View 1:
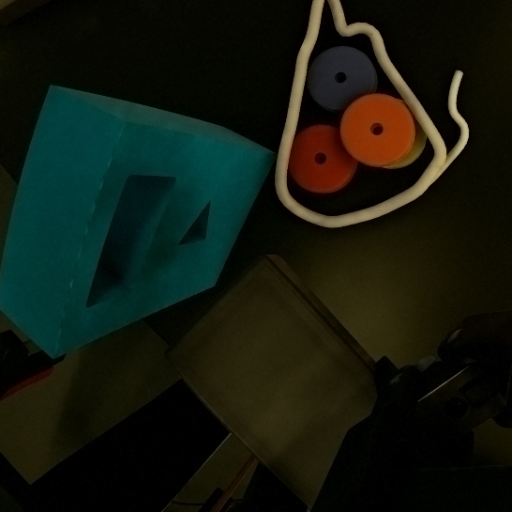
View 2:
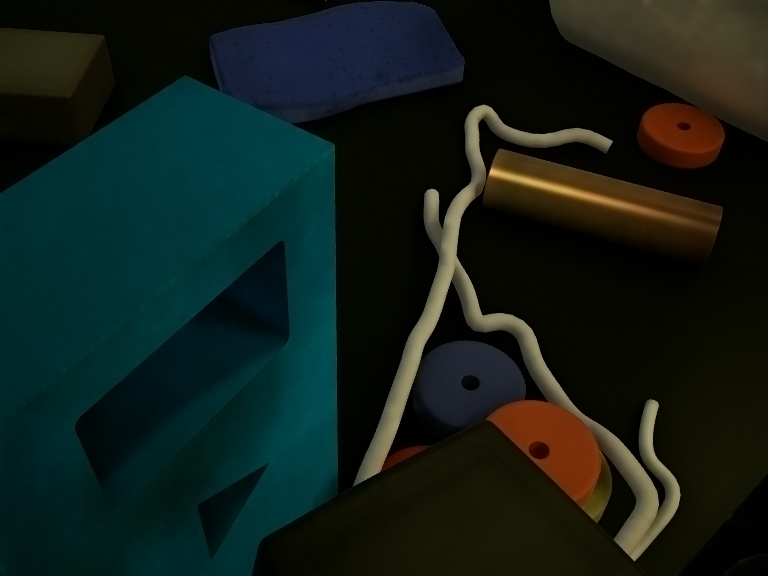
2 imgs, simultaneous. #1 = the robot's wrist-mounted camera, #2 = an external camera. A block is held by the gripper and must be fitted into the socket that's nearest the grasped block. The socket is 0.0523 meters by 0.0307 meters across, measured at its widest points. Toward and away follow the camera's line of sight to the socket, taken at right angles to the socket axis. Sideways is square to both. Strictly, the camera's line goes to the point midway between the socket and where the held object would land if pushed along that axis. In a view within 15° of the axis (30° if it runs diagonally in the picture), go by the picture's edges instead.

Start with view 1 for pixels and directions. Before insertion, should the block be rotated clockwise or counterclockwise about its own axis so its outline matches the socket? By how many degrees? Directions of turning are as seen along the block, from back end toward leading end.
Counterclockwise, 13°

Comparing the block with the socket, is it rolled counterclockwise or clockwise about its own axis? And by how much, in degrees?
Clockwise, 13°

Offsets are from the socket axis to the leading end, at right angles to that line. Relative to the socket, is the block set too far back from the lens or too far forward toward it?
Too far back from the lens, 7.3 mm.

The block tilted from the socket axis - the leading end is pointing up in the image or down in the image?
Up

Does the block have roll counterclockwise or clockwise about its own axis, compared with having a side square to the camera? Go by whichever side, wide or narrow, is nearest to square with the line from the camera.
Counterclockwise

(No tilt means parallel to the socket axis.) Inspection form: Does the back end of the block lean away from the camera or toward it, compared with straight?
The back end leans 9° away from the camera.

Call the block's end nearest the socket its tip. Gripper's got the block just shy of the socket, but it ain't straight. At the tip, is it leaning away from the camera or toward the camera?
Toward
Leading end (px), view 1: (220, 299)
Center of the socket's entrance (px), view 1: (130, 240)
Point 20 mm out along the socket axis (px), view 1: (170, 266)
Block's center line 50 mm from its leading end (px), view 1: (314, 403)
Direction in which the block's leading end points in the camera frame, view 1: [-0.67, -0.74, -0.02]
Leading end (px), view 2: (363, 518)
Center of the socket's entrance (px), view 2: (199, 374)
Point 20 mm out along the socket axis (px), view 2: (283, 427)
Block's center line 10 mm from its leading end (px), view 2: (399, 562)
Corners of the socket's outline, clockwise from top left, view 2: (73, 422), (284, 237), (291, 339), (112, 517)
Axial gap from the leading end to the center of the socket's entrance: 40.1 mm
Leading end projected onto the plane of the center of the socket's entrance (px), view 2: (192, 406)
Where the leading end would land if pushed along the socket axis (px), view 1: (138, 246)

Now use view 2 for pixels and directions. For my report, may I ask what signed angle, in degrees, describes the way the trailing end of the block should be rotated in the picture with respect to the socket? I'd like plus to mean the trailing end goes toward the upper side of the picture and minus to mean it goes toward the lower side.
+17°

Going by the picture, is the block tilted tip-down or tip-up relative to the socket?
tip-up
